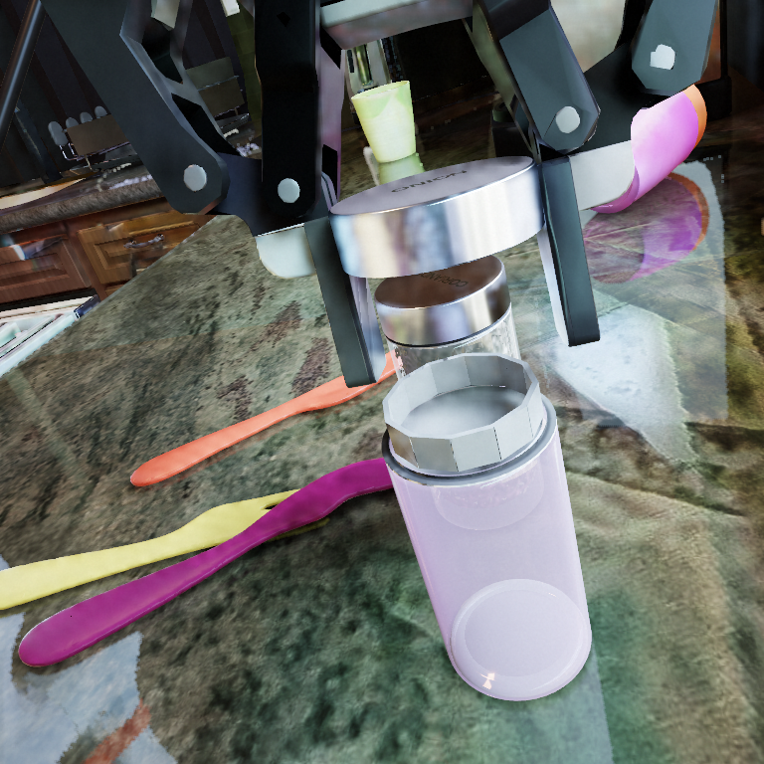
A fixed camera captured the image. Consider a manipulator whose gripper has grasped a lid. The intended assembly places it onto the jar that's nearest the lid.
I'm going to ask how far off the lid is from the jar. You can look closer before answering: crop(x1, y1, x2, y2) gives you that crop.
crop(290, 150, 680, 540)
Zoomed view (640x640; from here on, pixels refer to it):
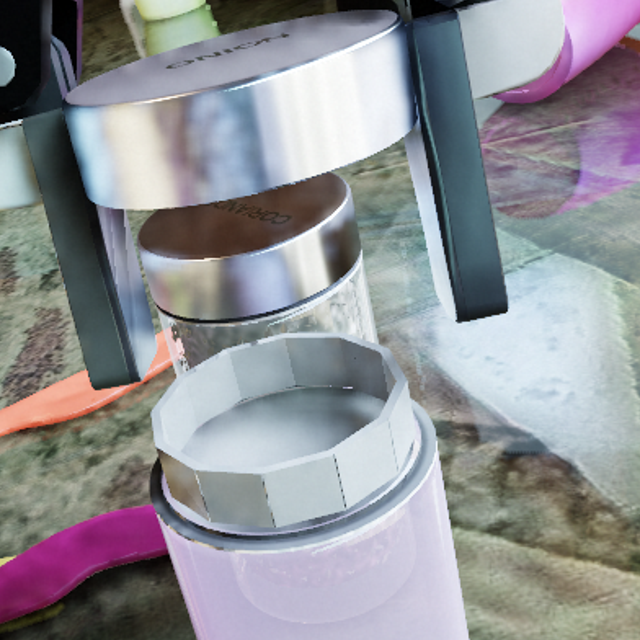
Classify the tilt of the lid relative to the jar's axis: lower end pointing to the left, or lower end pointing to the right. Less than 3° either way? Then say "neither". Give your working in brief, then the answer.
Lower end at (248, 151)
10 mm back along its center line: (231, 74)
If it were straight, that would be at (230, 76)
The difference has a component of 1.3 px to the right
At about 8.04 px/mm, that's 1.3 / 8.04 = 0.2 mm
Its tail end leans asin(0.2 / 10) = 1° that way, so its lower end points to the left
Answer: neither
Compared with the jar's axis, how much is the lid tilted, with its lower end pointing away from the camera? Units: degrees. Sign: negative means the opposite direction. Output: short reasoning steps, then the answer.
Lower end at (248, 151)
10 mm back along its center line: (231, 74)
If it were straight, that would be at (230, 76)
The difference has a component of 2.0 px further from the camera
At about 2.03 px/mm, that's 2.0 / 2.03 = 1.0 mm
Its tail end leans asin(1.0 / 10) = 6° that way, so its lower end points nearer to the camera
Answer: -6
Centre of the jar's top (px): (273, 396)
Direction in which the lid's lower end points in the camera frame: [0.24, 0.89, 0.39]
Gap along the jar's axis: 36.2 mm
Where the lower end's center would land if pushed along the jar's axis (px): (302, 386)
